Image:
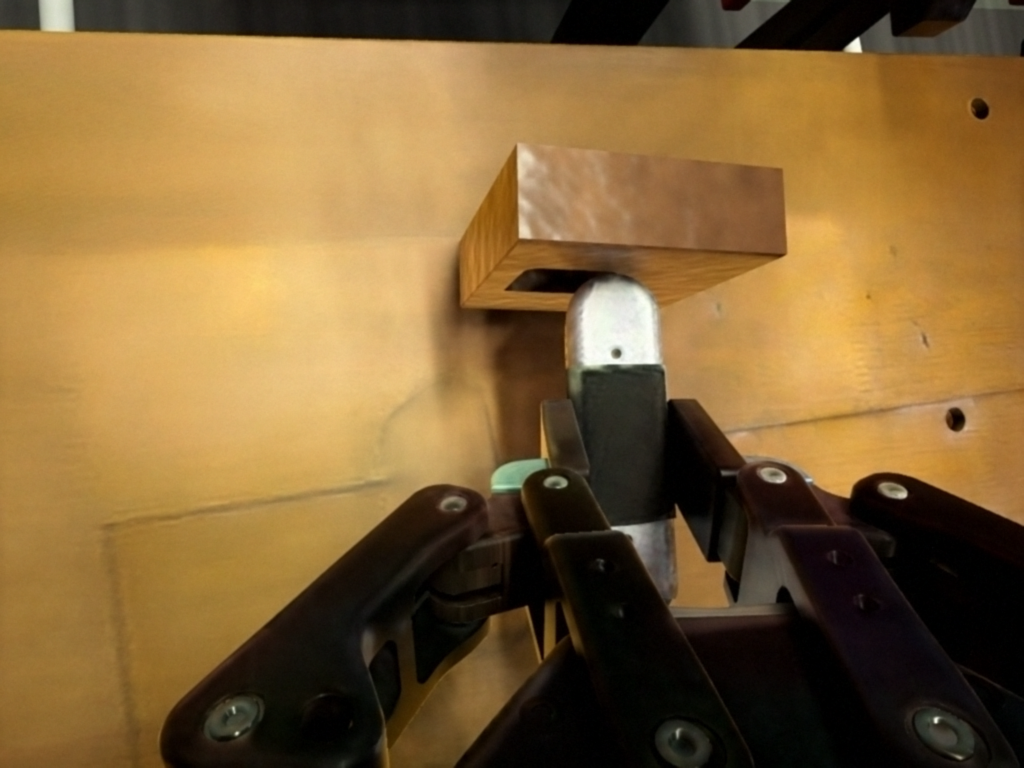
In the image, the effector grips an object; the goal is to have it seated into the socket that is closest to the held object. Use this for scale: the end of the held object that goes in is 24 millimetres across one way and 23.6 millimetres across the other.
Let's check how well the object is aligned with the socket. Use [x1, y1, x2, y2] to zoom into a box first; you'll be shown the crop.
[500, 100, 930, 530]
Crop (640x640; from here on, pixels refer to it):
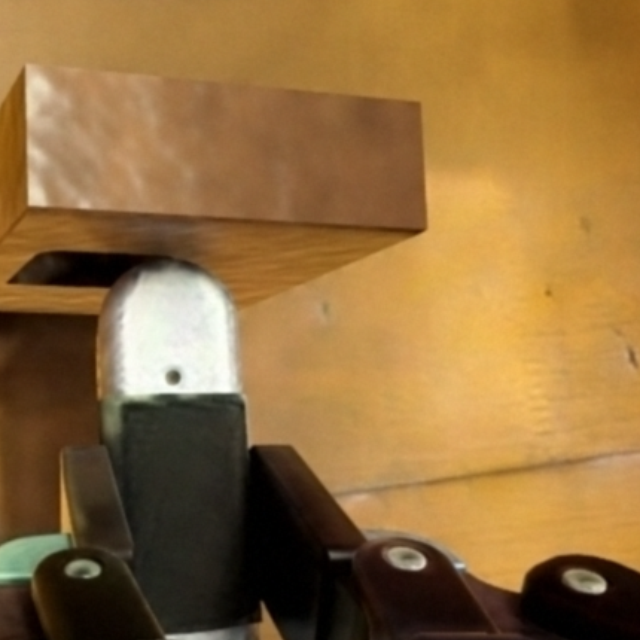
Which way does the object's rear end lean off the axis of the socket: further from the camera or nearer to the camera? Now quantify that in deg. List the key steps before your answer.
If it were straight, the object would be seen about 77° from end-on
It's seen about 72° from end-on
Its rear end leans 77 - 72 = 5° nearer to the camera, so its leading end points further from the camera
So: 5° nearer
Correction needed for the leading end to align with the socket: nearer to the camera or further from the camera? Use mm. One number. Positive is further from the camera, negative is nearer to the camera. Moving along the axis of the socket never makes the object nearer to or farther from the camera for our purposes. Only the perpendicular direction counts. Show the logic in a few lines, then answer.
Leading end at x=160, y=275, socket at x=88, y=271
Gap along the axis ≈ 2.1 mm
Pushed straight in, it lands at x=159, y=264
Its miss has a component of 3.0 px nearer to the camera
Scale that way ≈ 1.31 px/mm
Offset = 3.0 / 1.31 = 2.3 mm
So: +2.3
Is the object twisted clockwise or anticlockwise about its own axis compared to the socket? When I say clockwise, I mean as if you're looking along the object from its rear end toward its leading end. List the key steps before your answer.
Across its leading end, its midline runs from x=128, y=277 to x=192, y=274
Matched to the socket, that would run from x=130, y=274 to x=189, y=277
So it's rolled about 18° anticlockwise
So: anticlockwise
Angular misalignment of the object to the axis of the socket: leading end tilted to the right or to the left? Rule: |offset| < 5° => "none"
none
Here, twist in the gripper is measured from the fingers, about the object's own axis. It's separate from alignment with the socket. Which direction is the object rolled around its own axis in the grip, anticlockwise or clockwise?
anticlockwise
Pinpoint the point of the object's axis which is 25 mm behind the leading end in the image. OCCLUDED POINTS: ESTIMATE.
x=167, y=412
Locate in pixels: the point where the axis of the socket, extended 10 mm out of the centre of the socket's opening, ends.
x=90, y=324
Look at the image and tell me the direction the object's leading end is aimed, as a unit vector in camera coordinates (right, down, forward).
[-0.03, -0.98, 0.18]
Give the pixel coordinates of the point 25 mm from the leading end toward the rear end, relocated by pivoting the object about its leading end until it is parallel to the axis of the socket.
x=164, y=414
